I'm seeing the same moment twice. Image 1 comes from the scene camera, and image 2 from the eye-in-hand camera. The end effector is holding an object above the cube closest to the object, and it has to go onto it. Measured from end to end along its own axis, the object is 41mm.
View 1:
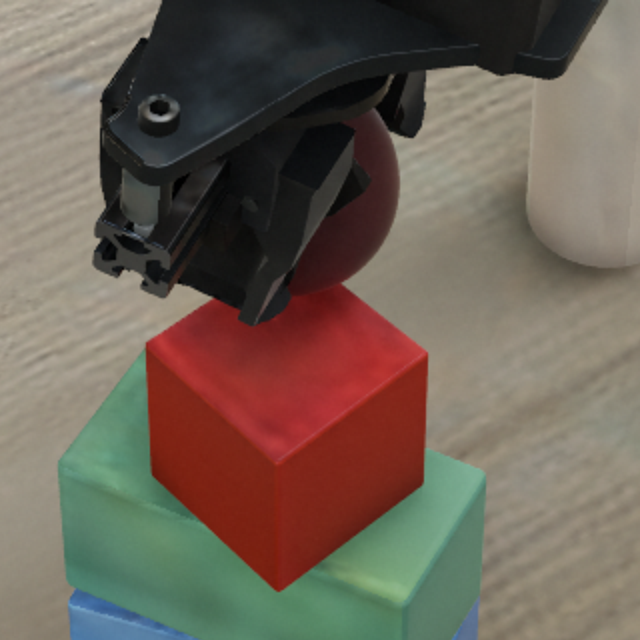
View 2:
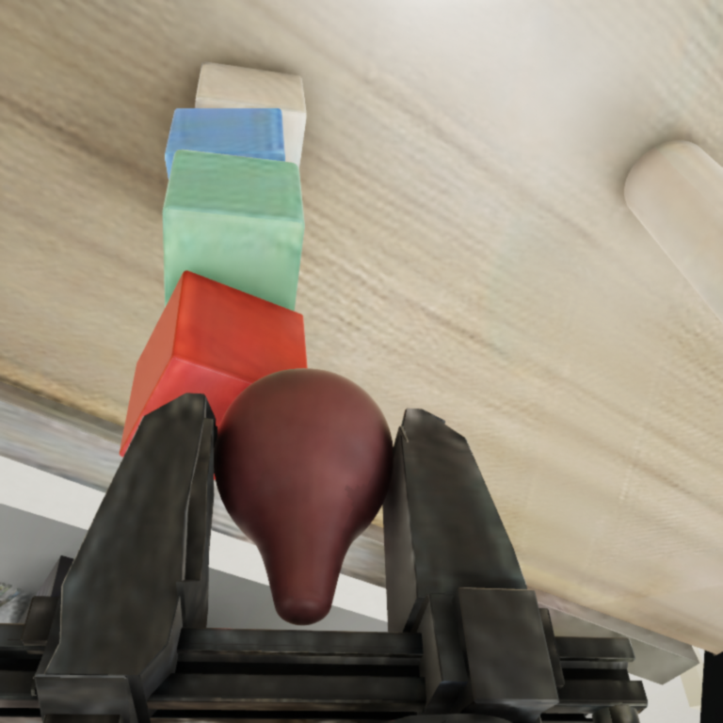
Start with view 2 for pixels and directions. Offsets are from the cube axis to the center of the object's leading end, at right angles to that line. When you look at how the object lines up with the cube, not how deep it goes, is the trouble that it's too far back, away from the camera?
No
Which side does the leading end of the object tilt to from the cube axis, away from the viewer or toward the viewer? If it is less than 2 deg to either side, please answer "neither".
neither
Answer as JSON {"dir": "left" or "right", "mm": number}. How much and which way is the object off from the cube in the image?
{"dir": "right", "mm": 17.5}
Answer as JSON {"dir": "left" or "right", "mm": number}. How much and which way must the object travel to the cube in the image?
{"dir": "left", "mm": 17.5}
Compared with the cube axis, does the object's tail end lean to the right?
No
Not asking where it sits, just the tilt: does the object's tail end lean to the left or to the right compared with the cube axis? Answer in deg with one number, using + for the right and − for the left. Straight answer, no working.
-3
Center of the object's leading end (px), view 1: (285, 222)
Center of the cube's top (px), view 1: (284, 349)
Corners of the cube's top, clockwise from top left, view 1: (135, 346), (291, 240), (433, 353), (277, 464)
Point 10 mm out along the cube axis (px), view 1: (283, 302)
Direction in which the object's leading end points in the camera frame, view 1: [0.02, 0.61, 0.79]
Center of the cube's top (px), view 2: (214, 429)
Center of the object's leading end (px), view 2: (304, 422)
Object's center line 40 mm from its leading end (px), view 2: (303, 612)
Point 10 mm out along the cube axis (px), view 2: (212, 466)
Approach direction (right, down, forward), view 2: [-0.11, -0.64, 0.76]
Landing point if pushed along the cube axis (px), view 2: (303, 400)
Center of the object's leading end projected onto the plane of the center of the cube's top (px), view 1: (285, 250)
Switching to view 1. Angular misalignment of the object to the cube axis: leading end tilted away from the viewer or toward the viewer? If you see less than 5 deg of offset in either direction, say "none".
none
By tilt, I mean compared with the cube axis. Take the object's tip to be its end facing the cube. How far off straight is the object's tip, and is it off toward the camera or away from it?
3°, away from the camera
